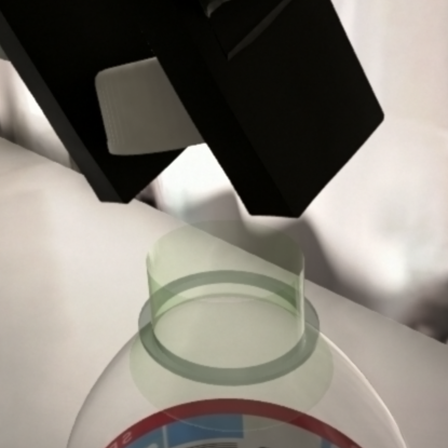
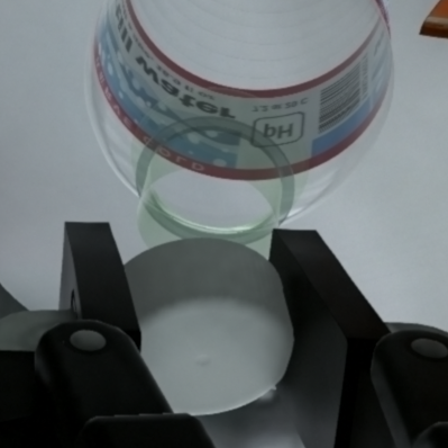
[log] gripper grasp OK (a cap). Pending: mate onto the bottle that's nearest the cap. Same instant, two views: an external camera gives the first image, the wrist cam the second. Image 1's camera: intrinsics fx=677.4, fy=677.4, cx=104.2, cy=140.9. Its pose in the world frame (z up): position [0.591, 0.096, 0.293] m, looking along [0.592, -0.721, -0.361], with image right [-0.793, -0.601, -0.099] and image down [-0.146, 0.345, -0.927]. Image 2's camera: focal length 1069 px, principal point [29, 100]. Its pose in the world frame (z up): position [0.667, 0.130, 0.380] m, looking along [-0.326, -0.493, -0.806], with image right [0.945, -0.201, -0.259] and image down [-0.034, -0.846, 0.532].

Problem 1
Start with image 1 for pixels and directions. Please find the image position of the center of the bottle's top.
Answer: [226, 316]
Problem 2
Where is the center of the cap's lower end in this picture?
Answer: [204, 129]
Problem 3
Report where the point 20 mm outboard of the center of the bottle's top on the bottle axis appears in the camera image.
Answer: [221, 204]
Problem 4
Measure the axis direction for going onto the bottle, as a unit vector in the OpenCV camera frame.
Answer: [0.10, 0.93, 0.36]
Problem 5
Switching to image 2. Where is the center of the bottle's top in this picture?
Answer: [213, 186]
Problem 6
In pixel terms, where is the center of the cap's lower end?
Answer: [192, 302]
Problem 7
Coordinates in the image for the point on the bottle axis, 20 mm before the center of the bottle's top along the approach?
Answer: [198, 259]
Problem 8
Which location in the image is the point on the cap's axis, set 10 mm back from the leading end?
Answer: [201, 354]
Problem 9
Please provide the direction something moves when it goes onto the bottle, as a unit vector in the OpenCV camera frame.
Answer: [0.26, -0.53, 0.81]
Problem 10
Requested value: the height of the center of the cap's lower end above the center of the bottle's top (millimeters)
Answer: 32.7 mm
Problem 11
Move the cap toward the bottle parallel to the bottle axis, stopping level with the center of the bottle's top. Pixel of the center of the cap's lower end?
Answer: [217, 176]
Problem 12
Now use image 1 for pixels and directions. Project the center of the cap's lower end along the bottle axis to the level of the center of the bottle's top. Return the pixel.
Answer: [214, 322]
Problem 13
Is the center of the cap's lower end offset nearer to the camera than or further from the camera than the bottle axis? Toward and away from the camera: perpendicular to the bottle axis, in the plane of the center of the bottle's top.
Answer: Nearer
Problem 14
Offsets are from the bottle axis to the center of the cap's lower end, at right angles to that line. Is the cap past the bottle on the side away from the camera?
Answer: No
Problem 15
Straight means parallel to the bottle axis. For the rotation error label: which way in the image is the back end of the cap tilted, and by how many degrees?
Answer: Left, 9°
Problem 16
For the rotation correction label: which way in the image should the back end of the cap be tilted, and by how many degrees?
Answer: Right, 9°
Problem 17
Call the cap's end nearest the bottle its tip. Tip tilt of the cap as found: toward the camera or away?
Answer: As found, the tip is tilted 13° toward the camera.
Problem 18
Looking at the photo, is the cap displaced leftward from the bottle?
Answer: Yes
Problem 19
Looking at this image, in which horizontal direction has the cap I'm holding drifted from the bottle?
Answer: To the left.
